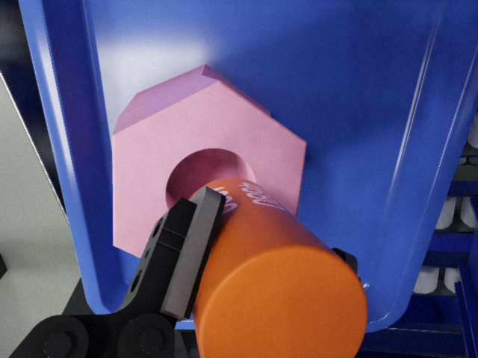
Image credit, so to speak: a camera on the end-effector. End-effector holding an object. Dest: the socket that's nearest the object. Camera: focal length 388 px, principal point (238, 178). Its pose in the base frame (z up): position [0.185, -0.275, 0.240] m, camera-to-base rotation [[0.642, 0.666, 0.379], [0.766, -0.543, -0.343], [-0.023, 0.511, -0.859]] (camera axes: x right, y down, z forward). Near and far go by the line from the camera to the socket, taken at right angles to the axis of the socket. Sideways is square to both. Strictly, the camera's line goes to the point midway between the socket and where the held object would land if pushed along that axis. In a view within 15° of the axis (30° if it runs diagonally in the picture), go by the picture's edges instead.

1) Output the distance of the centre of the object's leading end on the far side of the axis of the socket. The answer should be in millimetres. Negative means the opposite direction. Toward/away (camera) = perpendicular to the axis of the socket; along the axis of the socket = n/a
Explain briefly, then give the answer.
Leading end at (229, 226), socket at (212, 193)
Gap along the axis ≈ 25.1 mm
Pushed straight in, it lands at (218, 205)
Its miss has a component of 13.9 px farther from the camera
Scale that way ≈ 1.9 px/mm
Offset = 13.9 / 1.9 = 7.3 mm
Answer: 7.3
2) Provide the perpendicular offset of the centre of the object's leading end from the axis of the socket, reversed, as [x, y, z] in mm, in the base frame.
[-7.0, 2.1, -0.8]
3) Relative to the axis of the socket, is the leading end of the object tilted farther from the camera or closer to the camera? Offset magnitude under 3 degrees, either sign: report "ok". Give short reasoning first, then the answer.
If it were straight, the object would be seen about 28° from end-on
It's seen about 23° from end-on
Its tail end leans 28 - 23 = 5° closer to the camera, so its leading end points farther from the camera
Answer: Farther
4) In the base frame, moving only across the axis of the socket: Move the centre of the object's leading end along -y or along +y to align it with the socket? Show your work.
Move right ≈ 0.2 mm, along [0.28, 0.90, -0.33]
Move farther from the camera ≈ -7.3 mm, along [0.96, -0.27, 0.10]
y: 0.2 × 0.9 + -7.3 × -0.27 = 2.2 mm
Answer: +y
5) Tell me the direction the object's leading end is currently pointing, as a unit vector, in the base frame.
[0.08, -0.37, -0.93]
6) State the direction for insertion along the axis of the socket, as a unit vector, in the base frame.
[0.00, -0.34, -0.94]
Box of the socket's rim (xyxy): [165, 148, 256, 235]
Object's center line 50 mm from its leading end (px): (260, 282)
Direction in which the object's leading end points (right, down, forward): [-0.21, -0.22, 0.95]
